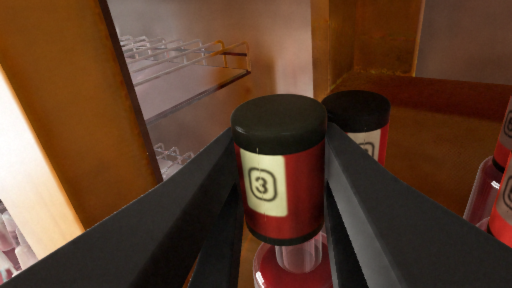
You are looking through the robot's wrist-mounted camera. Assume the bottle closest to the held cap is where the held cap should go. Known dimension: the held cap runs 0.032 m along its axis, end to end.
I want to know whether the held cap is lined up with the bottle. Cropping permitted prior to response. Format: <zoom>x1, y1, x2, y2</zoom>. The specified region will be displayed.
<zoom>140, 40, 370, 270</zoom>
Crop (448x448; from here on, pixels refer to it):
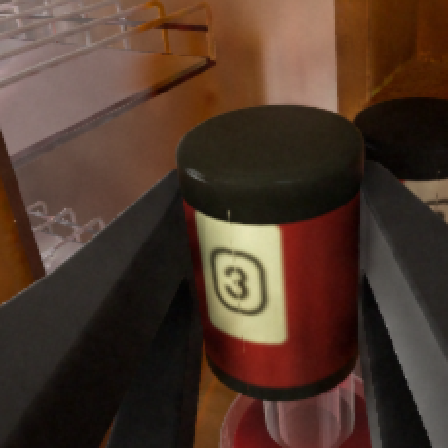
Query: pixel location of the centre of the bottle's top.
[305, 361]
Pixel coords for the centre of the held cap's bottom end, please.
[281, 343]
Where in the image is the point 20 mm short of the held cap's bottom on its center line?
[273, 222]
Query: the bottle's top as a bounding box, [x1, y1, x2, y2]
[259, 330, 353, 397]
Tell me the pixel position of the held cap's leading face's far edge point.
[279, 295]
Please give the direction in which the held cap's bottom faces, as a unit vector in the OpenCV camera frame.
[0.09, 0.87, 0.49]
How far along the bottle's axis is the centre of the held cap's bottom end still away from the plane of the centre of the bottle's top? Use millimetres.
2.3 mm
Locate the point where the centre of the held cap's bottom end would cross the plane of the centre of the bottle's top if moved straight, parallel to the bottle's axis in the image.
[282, 355]
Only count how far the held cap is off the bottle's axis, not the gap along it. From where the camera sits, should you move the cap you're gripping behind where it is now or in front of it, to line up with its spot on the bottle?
In front
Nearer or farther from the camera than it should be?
farther
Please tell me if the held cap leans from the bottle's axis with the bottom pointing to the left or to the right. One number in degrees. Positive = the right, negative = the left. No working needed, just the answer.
-1
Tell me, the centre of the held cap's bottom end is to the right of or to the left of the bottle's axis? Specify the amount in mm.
Left, 3.2 mm
